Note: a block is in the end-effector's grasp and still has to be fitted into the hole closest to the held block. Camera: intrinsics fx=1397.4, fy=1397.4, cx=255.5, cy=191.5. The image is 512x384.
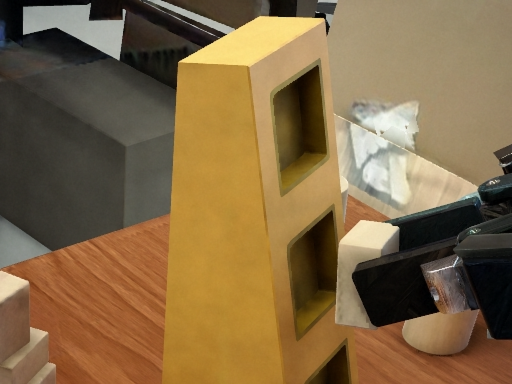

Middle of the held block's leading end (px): [347, 271]
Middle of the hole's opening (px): [315, 271]
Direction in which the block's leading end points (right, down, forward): [-0.95, -0.10, 0.30]
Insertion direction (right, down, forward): [-0.87, -0.09, 0.48]
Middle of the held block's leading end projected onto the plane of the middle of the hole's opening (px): [313, 266]

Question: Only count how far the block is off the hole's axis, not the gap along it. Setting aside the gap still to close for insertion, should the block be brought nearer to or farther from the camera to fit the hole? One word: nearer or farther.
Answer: farther

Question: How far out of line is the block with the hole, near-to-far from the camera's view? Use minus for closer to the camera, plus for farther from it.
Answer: -3 mm

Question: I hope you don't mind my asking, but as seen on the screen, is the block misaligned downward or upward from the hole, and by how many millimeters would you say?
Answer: Upward, 2 mm

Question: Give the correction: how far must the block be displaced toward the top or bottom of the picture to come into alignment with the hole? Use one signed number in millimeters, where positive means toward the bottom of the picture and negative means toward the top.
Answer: +2 mm

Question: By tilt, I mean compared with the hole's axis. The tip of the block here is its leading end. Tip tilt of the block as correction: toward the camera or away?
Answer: As correction, the tip should be tilted 12° away from the camera.

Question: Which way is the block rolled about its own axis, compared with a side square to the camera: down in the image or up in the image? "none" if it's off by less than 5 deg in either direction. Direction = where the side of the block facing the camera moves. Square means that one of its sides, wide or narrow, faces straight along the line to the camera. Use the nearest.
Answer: Down

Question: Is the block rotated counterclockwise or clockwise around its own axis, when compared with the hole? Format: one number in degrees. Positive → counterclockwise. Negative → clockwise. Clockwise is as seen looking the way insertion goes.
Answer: -10
